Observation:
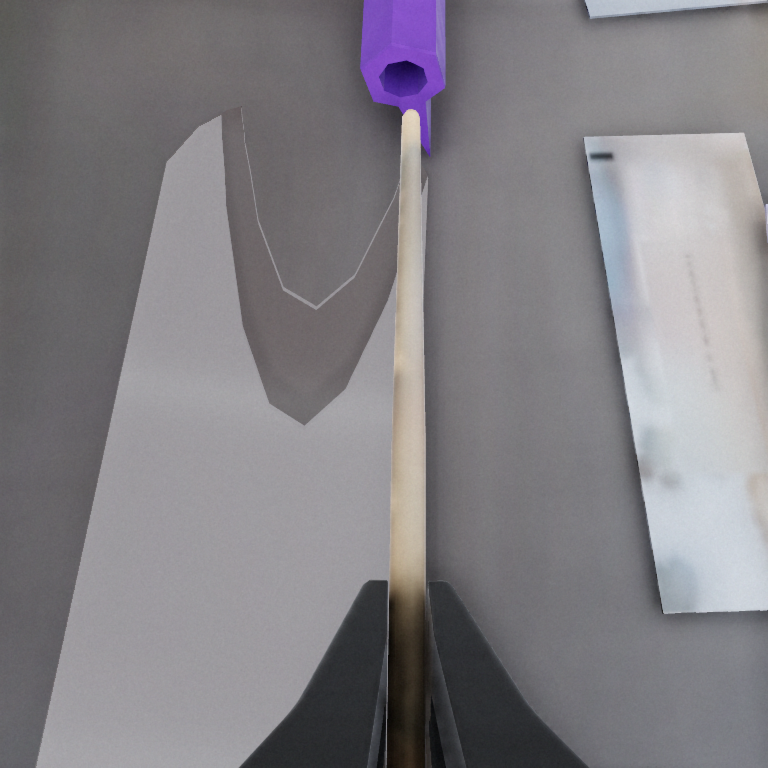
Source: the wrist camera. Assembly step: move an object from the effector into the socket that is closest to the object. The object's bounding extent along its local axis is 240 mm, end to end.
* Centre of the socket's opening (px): (403, 79)
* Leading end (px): (411, 112)
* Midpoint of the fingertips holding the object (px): (406, 614)
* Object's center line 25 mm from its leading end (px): (410, 234)
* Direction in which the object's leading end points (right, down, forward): [0.02, -0.94, 0.35]
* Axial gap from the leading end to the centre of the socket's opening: 5.9 mm
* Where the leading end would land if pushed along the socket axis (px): (411, 87)
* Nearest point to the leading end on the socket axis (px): (402, 104)
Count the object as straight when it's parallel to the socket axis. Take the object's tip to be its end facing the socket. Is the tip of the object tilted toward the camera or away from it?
toward
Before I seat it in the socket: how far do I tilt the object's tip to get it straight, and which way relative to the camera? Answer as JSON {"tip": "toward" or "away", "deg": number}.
{"tip": "away", "deg": 3}
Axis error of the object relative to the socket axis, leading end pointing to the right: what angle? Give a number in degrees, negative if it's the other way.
-1
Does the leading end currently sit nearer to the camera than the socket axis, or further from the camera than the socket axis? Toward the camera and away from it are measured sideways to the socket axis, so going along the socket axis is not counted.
Further
